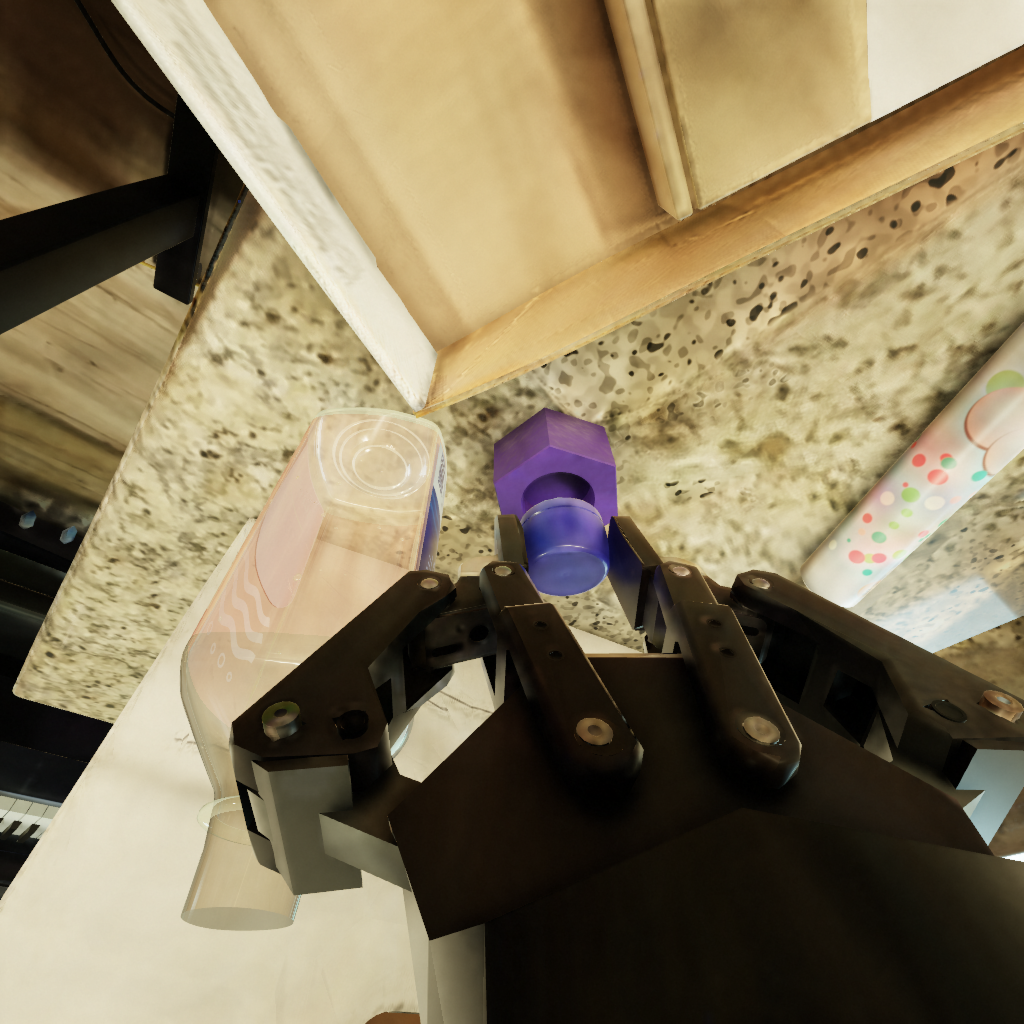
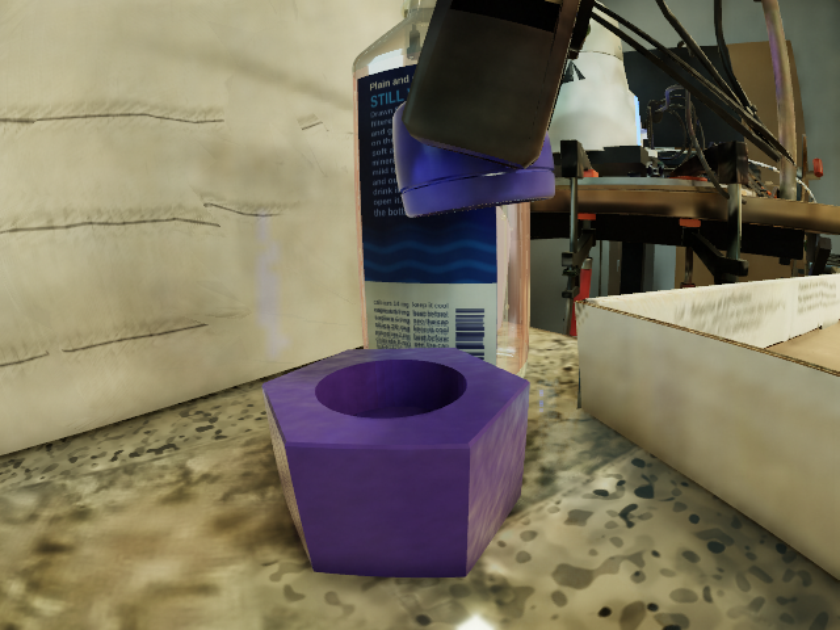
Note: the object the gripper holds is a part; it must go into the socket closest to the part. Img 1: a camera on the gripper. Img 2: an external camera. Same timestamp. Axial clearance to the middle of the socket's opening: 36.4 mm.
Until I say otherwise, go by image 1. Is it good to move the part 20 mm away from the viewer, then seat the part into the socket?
Not yet. Swing the part's back end 7.0° toward the viewer, pivoting on its leading end. Then make that move, and push it straight in.
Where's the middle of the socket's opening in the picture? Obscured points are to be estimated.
(557, 502)
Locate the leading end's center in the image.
(560, 525)
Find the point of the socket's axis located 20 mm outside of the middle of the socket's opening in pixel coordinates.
(562, 533)
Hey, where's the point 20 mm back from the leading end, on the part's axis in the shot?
(566, 570)
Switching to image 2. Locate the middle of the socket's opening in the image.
(390, 384)
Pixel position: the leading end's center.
(481, 206)
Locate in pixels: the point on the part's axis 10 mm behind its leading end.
(473, 157)
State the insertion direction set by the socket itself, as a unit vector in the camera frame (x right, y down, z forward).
[0.03, 0.98, 0.22]
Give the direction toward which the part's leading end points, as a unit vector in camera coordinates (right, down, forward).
[0.16, 0.97, 0.21]
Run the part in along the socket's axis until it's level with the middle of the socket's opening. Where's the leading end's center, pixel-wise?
(482, 381)
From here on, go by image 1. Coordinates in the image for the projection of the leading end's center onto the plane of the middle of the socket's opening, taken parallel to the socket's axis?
(552, 466)
